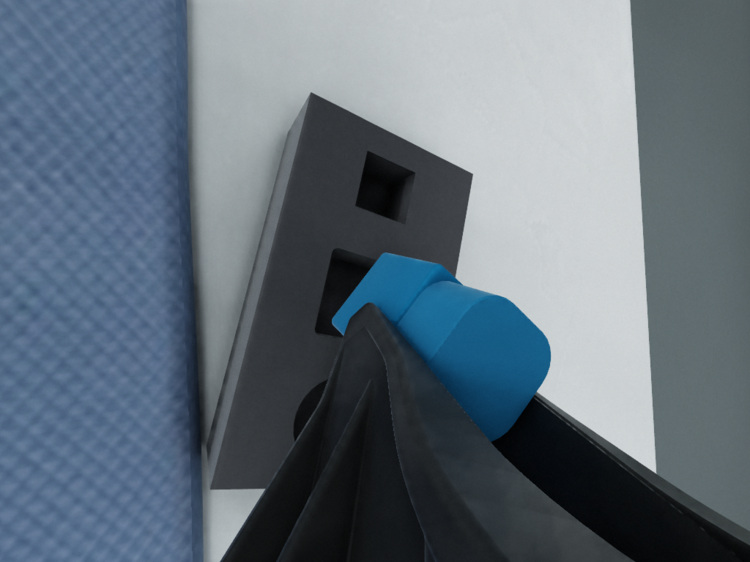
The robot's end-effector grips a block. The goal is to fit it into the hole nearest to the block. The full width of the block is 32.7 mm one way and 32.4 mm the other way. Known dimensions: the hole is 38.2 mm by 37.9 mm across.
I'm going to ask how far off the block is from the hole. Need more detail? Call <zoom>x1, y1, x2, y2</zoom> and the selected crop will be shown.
<zoom>230, 150, 620, 540</zoom>
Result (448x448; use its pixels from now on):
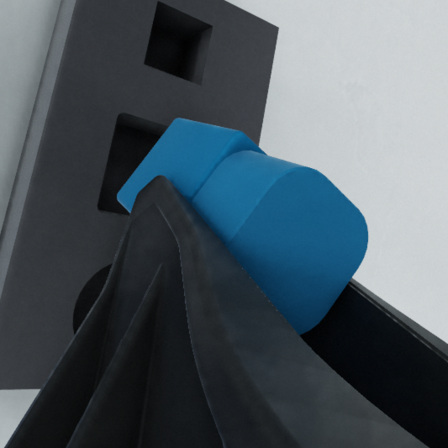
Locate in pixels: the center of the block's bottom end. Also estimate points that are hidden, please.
x=183, y=185
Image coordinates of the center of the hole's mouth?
x=153, y=171
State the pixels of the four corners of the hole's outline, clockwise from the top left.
x=118, y=110, x=203, y=137, x=185, y=228, x=95, y=211
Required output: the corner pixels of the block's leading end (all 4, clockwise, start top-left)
x=177, y=114, x=245, y=174, x=188, y=252, x=113, y=197
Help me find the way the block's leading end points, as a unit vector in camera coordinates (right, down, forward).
[-0.34, -0.14, 0.93]
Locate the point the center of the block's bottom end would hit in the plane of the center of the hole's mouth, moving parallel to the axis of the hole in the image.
x=147, y=182
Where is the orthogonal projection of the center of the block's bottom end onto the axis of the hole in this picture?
x=189, y=172
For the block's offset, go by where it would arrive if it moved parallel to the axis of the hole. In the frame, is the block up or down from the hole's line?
It's down from the line in the frame.
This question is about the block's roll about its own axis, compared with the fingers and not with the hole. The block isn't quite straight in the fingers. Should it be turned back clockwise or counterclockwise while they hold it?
It should be turned back counterclockwise, 15.4 degrees.
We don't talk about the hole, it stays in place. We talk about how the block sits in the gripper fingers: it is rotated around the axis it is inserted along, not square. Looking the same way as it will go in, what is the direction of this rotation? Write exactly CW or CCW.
CW
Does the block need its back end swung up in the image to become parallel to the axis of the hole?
Yes
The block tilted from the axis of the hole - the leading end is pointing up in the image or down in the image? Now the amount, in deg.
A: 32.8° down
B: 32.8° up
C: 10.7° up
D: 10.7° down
C
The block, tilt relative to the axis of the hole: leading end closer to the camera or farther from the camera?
Farther
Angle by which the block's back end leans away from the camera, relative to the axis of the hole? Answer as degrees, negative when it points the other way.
-6.3
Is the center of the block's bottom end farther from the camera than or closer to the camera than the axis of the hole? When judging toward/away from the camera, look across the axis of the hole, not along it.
Closer
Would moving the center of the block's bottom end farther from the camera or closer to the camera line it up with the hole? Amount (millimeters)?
Farther, 2.1 mm
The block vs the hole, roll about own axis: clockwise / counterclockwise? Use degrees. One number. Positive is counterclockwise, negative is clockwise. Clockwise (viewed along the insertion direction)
-22.7
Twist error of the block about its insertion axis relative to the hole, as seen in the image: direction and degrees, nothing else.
clockwise 22.7°
